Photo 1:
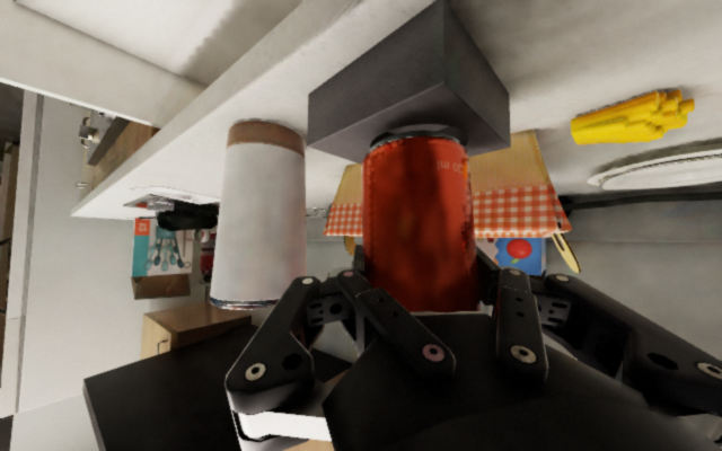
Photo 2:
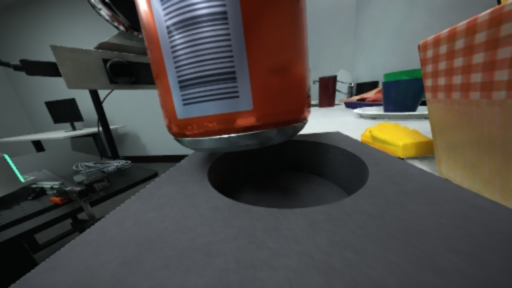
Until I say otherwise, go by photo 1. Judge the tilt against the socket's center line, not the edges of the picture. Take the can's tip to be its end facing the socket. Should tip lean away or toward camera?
toward
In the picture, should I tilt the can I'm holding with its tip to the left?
No
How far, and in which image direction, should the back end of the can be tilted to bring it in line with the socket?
3° to the left
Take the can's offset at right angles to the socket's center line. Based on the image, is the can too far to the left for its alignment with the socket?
Yes
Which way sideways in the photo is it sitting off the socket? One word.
left
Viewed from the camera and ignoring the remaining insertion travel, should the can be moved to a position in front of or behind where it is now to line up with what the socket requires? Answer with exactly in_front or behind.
behind
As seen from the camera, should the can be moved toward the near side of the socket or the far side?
far
